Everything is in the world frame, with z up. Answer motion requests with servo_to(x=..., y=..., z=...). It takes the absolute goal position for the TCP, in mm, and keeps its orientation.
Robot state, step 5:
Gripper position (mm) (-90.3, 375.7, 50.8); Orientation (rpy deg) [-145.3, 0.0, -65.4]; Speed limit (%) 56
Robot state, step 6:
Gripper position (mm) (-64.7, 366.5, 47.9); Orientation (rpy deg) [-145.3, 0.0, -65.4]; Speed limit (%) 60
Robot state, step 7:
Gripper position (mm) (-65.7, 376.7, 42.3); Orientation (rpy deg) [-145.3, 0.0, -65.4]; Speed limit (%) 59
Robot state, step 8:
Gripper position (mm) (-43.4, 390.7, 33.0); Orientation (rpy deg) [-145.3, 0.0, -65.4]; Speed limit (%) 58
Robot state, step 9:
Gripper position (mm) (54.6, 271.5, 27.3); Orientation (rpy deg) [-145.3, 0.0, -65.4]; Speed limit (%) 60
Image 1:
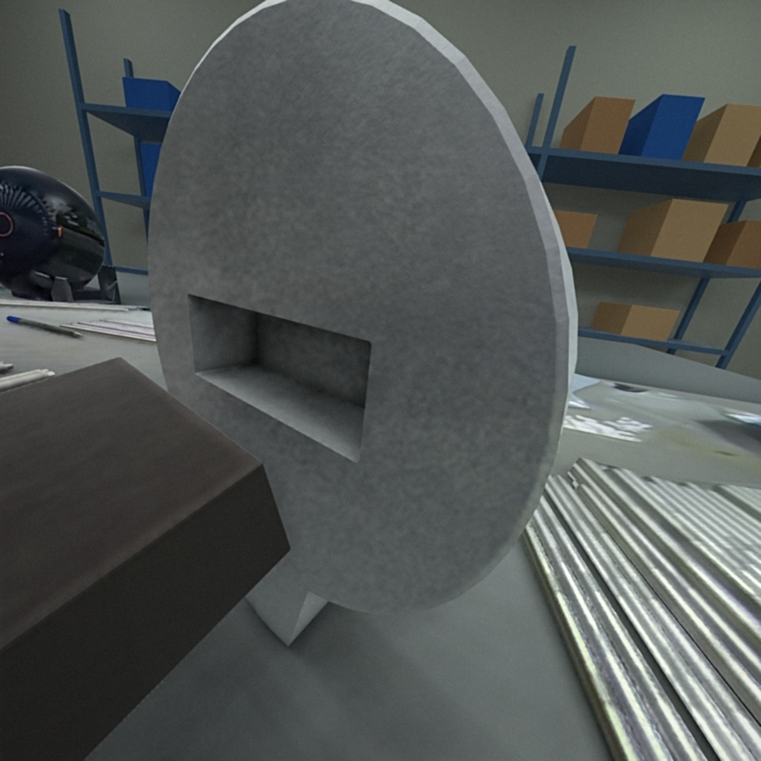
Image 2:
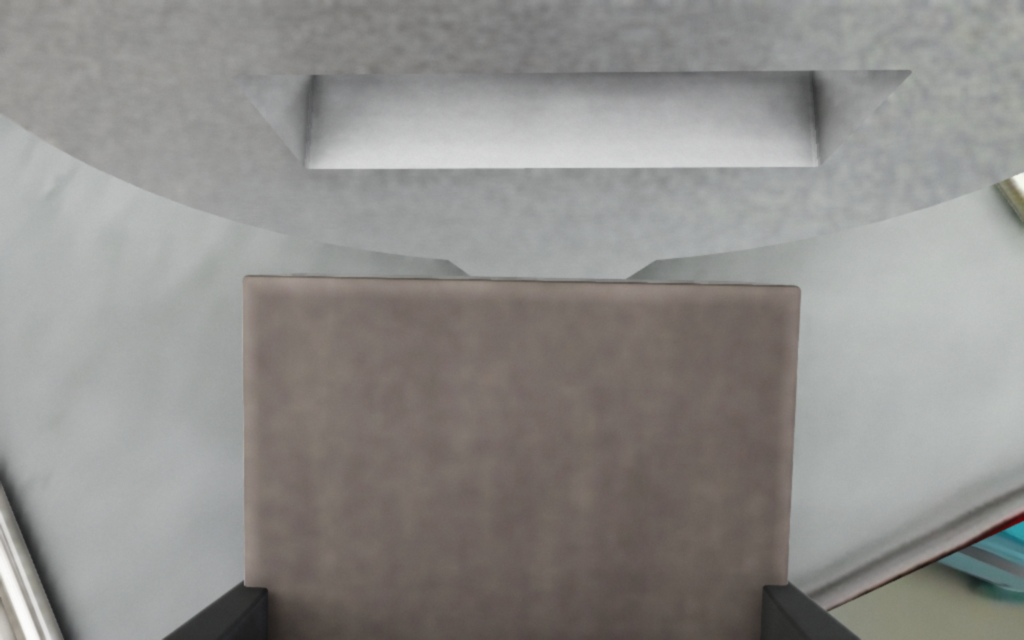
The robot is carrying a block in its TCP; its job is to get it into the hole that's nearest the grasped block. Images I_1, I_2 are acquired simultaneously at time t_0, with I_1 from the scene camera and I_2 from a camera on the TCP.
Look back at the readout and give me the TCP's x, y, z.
(54.6, 271.5, 27.3)
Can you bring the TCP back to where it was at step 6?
servo_to(x=-64.7, y=366.5, z=47.9)
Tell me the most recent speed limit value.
60%
